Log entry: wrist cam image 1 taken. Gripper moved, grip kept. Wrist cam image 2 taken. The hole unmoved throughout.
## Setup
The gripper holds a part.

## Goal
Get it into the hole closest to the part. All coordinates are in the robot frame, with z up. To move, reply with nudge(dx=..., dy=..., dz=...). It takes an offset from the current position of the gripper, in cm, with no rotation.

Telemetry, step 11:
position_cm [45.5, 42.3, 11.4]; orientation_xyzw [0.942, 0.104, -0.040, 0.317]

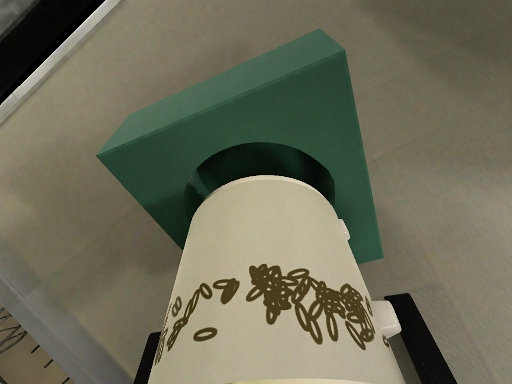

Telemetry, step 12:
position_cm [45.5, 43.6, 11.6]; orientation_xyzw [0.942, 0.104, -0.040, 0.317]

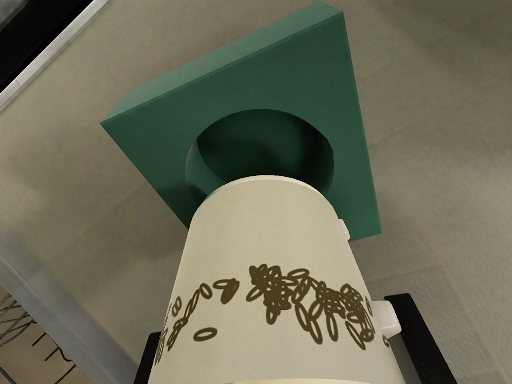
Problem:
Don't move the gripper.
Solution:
nudge(dx=0.0, dy=0.0, dz=0.0)
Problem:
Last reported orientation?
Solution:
[0.942, 0.104, -0.040, 0.317]
